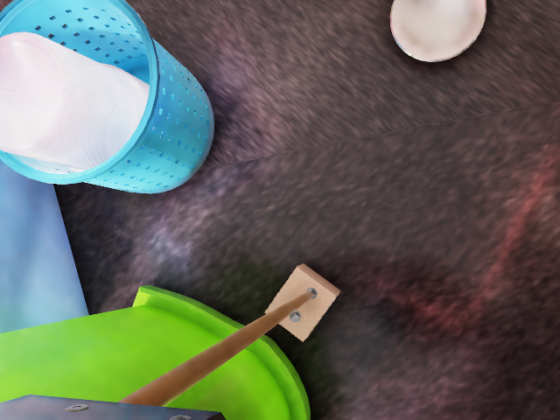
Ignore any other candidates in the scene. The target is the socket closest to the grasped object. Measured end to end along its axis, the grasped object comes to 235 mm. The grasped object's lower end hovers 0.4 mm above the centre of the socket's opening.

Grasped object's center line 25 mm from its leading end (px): [298, 301]
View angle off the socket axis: 10.7 degrees
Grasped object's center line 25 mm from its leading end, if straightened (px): [301, 300]
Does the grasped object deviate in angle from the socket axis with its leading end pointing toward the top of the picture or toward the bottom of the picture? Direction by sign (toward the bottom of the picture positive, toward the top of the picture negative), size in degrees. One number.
-1.3
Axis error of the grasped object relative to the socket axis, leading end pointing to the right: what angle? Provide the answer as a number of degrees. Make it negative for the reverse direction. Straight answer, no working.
3.7
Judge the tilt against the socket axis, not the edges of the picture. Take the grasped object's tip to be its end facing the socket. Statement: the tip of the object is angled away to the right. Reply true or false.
true
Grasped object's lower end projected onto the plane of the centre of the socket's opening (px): [309, 294]
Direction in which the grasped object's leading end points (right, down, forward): [0.26, 0.00, 0.97]
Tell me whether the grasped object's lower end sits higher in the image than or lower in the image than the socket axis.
Lower
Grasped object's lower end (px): [308, 294]
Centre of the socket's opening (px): [311, 293]
